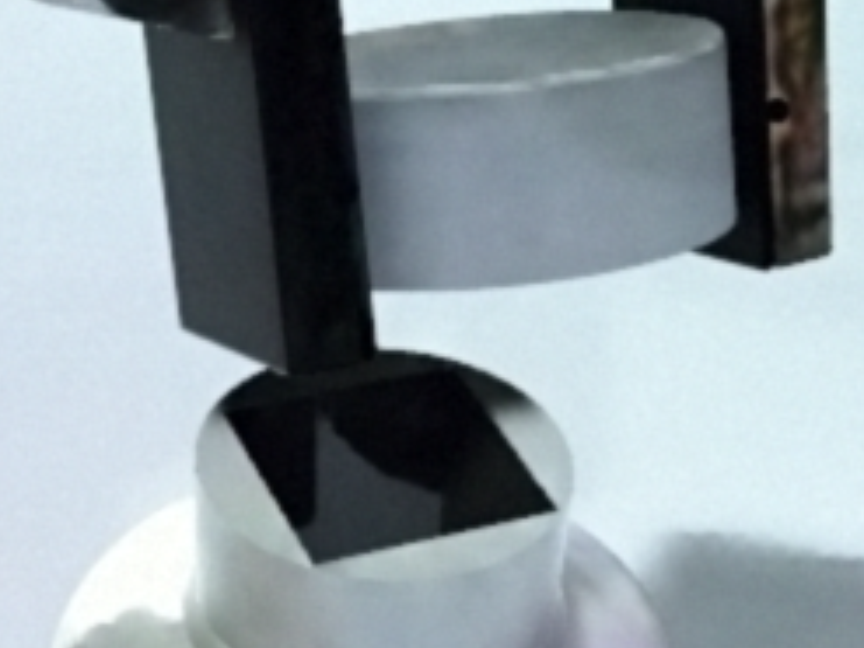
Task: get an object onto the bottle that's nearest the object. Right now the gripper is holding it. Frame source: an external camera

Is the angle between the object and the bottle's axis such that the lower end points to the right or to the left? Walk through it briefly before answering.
Lower end at (500, 233)
10 mm back along its center line: (489, 112)
If it were straight, that would be at (511, 127)
The difference has a component of 22.6 px to the left
At about 12.35 px/mm, that's 22.6 / 12.35 = 1.8 mm
Its back end leans asin(1.8 / 10) = 10° that way, so its lower end points to the right
=> Right
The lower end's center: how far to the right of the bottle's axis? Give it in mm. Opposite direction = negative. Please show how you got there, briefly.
Lower end at (500, 233), bottle at (386, 457)
Gap along the axis ≈ 12.6 mm
Pushed straight on, it lands at (488, 357)
Its miss has a component of 93.2 px to the right
Scale that way ≈ 11.96 px/mm
Offset = 93.2 / 11.96 = 7.8 mm
=> 7.8
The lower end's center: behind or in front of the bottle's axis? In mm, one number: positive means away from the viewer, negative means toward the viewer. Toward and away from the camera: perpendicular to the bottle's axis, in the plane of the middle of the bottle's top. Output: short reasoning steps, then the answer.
Lower end at (500, 233), bottle at (386, 457)
Gap along the axis ≈ 12.6 mm
Pushed straight on, it lands at (488, 357)
Its miss has a component of 108.7 px away from the viewer
Scale that way ≈ 7.06 px/mm
Offset = 108.7 / 7.06 = 15.4 mm
=> 15.4
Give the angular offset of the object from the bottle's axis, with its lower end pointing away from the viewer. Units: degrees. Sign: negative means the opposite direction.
-20
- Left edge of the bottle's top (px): (194, 440)
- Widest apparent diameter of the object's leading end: 471 px
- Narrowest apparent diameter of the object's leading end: 99 px
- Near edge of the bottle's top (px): (372, 580)
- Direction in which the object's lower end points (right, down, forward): [0.08, 0.94, 0.34]
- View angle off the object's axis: 78 degrees
